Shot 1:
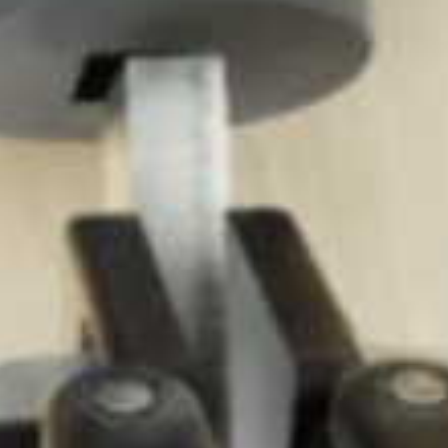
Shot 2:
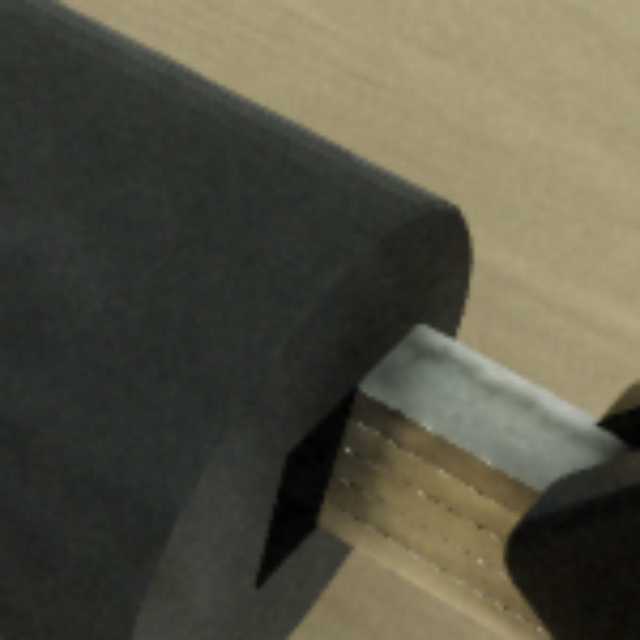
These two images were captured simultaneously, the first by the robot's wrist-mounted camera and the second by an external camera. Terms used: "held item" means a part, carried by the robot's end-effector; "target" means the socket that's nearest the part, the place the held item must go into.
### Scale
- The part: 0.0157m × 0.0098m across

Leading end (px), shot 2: [364, 423]
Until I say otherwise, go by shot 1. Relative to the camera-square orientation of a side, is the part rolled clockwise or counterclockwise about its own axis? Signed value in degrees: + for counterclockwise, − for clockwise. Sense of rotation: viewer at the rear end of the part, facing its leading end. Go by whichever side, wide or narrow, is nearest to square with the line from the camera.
-12
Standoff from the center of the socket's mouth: 3 mm
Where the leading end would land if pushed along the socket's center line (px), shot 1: [158, 52]
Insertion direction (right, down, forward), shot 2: [-0.80, -0.49, 0.34]
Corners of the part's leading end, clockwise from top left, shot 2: [352, 380], [418, 319], [375, 460], [313, 522]
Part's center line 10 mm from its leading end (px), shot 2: [472, 485]
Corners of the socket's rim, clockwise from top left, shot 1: [88, 53], [199, 50], [169, 100], [69, 103]
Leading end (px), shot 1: [159, 77]
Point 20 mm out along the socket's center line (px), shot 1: [140, 256]
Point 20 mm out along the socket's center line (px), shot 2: [516, 613]
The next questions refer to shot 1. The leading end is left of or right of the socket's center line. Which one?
Right
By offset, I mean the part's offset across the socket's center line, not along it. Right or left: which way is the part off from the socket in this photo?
It's off to the right.
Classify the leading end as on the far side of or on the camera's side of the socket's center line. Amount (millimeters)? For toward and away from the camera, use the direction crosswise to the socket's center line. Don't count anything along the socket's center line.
Camera's side, 8 mm
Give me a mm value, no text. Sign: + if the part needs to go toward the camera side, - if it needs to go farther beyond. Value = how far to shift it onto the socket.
-8
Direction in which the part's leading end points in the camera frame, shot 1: [-0.02, -0.99, 0.15]
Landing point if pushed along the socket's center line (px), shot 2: [336, 406]
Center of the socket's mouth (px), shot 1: [131, 78]
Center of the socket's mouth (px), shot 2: [307, 487]
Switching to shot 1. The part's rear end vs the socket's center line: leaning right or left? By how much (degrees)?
0°
